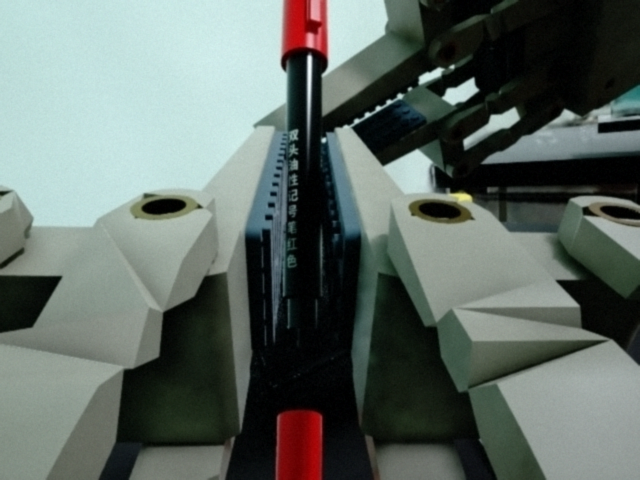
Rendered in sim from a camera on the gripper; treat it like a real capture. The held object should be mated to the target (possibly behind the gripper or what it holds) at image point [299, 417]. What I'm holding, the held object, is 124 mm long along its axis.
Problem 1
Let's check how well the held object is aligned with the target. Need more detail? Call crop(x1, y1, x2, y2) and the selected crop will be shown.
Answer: crop(190, 220, 420, 450)
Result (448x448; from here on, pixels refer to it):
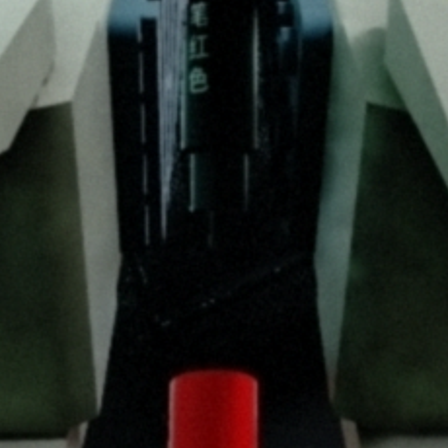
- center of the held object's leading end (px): (218, 251)

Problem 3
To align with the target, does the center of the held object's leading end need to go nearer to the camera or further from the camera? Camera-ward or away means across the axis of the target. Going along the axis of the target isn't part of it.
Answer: further

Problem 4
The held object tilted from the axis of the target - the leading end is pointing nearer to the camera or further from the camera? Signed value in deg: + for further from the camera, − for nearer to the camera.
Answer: 24

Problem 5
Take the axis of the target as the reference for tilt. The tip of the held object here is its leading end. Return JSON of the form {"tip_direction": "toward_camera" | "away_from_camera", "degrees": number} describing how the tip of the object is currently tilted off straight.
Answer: {"tip_direction": "away_from_camera", "degrees": 24}
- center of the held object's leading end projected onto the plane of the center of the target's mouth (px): (216, 366)
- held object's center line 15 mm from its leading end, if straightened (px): (220, 141)
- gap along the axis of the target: 0.0129 m

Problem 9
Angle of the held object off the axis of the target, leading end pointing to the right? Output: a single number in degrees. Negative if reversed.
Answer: 1
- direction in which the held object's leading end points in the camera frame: [0.00, 0.96, -0.27]
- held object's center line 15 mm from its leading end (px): (219, 122)
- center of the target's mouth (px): (213, 384)
